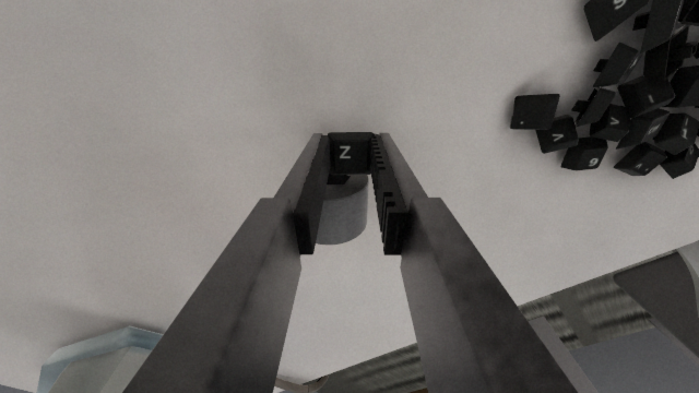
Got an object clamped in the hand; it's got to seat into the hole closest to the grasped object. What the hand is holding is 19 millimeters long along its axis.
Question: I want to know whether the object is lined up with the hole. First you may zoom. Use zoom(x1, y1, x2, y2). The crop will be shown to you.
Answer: zoom(290, 110, 430, 250)
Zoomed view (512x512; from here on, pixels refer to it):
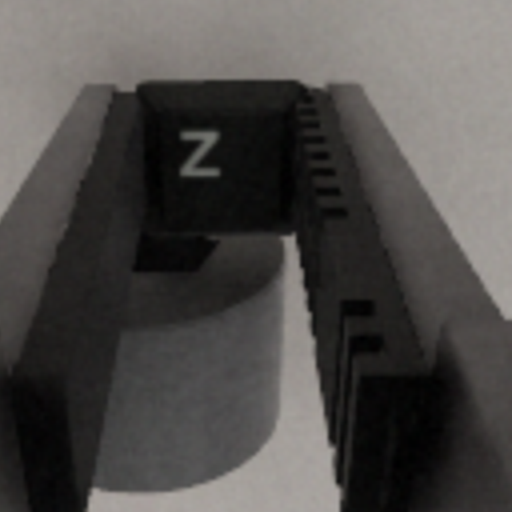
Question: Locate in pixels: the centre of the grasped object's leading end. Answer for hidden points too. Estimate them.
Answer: [222, 241]
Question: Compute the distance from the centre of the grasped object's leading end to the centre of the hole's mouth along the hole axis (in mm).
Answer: 3 mm
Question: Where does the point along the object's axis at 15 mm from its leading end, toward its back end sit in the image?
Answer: [221, 117]
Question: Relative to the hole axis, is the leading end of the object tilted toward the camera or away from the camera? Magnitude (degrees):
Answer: 0 degrees
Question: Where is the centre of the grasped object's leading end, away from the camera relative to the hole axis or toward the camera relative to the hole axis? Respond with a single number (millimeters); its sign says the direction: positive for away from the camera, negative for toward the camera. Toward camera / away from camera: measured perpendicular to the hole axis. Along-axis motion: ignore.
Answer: -5
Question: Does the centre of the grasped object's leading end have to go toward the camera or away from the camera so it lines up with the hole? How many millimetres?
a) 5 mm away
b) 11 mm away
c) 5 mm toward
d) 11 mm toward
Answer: a
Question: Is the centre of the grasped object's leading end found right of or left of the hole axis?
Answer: Right
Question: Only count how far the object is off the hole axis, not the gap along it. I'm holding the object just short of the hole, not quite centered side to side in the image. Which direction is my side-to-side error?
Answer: Rightward.
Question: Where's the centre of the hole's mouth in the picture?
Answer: [141, 247]
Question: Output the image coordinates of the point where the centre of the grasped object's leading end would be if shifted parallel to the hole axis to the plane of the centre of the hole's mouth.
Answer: [222, 263]
